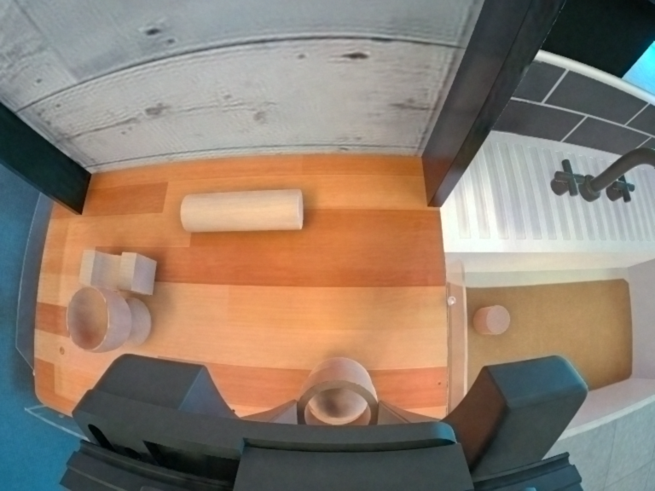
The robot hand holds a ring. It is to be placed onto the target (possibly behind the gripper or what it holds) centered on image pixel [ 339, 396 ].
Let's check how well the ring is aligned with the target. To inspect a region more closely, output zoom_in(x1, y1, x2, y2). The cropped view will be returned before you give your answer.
zoom_in(280, 330, 410, 460)
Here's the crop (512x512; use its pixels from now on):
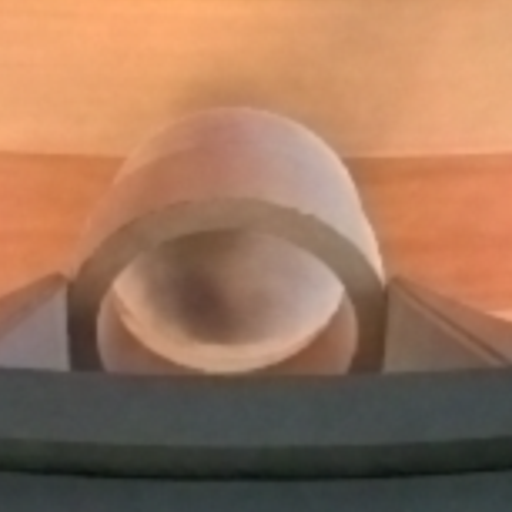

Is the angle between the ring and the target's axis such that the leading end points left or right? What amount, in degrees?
0.2° left

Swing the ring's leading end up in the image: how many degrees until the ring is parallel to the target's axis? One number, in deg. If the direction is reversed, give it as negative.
-17.5

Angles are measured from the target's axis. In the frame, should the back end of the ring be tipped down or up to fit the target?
up
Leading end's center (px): (226, 277)
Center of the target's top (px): (232, 259)
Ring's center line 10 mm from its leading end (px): (226, 316)
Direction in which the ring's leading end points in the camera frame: [0.03, -0.05, 1.00]

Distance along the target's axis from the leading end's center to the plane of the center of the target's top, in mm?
Hard to tell from nearly end-on: roughly 0 to 12 mm. A side view would help.
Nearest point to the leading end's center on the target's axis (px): (232, 272)
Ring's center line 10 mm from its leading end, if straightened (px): (226, 295)
